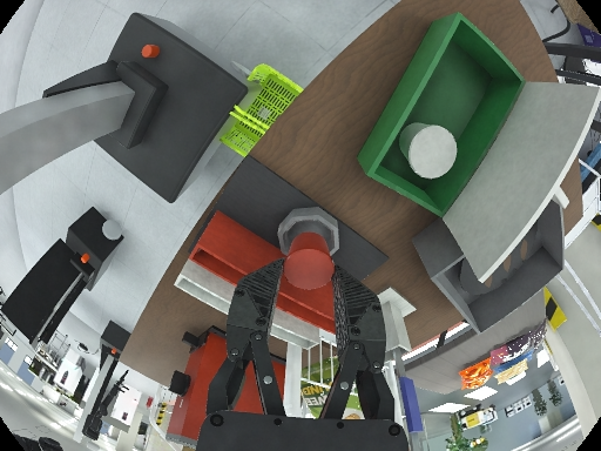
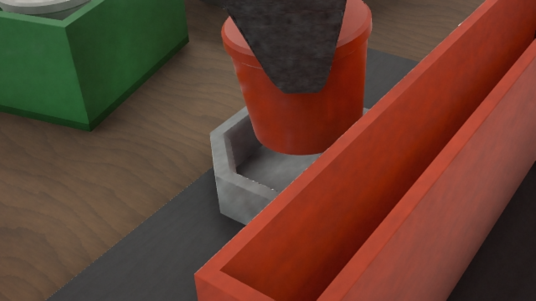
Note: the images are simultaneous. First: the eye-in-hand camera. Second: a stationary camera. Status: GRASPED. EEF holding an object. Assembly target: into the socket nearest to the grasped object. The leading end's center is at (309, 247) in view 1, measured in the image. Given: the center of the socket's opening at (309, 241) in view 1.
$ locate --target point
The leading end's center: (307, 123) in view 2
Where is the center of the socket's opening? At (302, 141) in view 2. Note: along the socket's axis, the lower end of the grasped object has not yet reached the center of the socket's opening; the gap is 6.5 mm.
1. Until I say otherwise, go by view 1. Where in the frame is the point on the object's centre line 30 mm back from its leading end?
(308, 268)
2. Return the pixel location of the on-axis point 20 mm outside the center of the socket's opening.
(308, 255)
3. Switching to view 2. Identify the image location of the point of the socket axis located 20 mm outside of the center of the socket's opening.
(301, 84)
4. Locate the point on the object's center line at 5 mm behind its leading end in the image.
(306, 108)
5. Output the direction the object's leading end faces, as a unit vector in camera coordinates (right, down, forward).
[0.14, 0.80, 0.59]
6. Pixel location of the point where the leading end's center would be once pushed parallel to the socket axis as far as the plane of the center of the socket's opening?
(307, 140)
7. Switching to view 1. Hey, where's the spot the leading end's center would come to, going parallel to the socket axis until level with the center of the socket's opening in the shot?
(309, 243)
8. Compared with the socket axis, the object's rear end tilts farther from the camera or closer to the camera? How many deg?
Closer, 5°
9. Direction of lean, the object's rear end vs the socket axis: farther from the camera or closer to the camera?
Closer
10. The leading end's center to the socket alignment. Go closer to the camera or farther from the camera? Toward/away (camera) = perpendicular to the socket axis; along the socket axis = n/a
Closer
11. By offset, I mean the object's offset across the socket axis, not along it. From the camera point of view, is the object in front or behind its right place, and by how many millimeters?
Behind, 2 mm
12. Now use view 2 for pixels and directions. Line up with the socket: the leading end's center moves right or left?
Left
